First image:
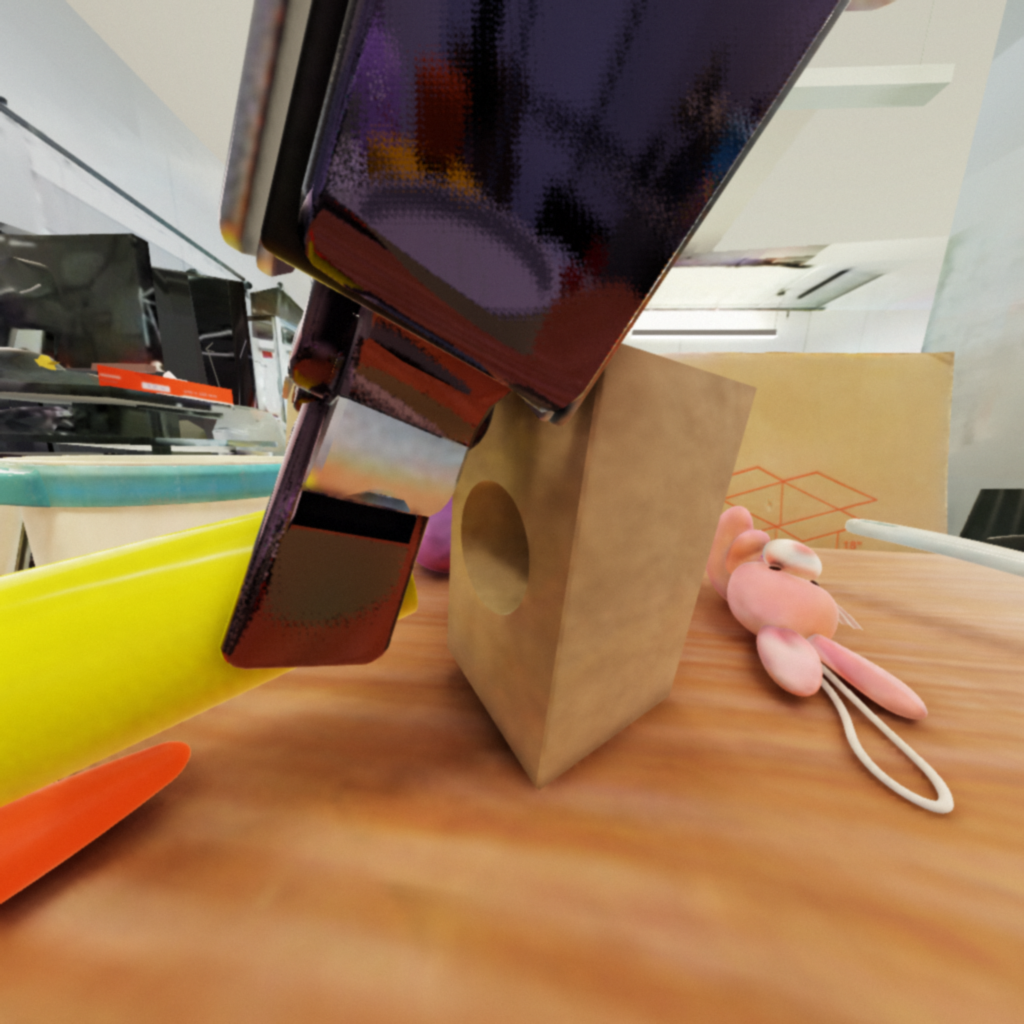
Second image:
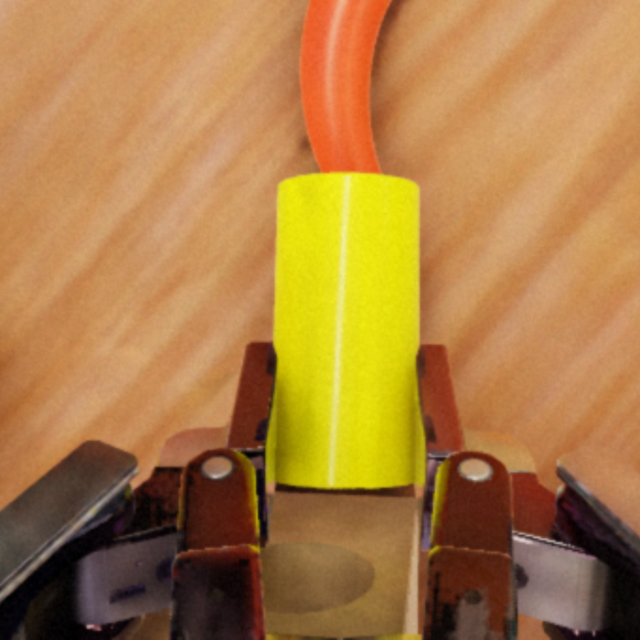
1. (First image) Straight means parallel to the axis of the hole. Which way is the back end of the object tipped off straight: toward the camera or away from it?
The back end is tipped away from the camera.
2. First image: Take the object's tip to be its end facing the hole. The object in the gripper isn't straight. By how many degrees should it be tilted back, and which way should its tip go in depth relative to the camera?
5°, tip away from the camera
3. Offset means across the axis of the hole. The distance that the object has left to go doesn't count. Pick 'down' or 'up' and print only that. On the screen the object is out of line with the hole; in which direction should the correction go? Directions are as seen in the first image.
down
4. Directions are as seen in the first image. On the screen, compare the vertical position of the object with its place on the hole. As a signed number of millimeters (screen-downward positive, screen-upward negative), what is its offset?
-3 mm
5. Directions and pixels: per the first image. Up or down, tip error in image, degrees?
Up 12°
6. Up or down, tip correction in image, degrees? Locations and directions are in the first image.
Down 12°
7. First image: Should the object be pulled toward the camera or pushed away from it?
pulled
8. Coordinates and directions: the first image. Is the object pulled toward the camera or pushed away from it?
pushed
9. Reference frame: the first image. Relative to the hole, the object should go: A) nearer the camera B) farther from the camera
A
